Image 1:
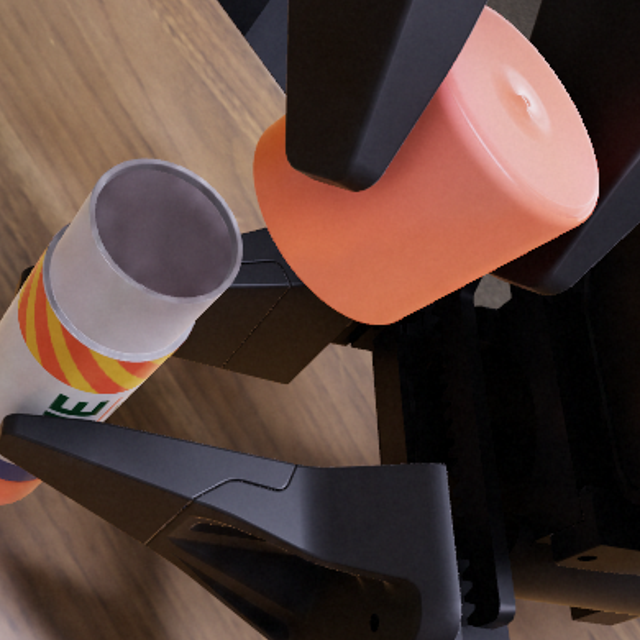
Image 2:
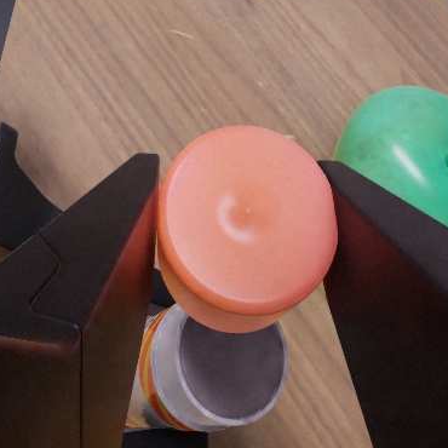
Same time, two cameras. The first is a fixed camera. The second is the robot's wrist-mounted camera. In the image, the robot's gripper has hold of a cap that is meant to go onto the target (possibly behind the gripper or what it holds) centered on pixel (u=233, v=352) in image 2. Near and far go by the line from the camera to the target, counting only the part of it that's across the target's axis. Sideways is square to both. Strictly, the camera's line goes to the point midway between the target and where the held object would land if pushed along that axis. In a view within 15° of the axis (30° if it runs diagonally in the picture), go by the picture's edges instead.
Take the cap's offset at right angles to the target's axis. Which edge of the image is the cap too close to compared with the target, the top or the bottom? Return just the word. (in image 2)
top

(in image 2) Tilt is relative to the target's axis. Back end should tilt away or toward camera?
away

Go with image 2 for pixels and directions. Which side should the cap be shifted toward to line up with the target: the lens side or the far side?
the far side
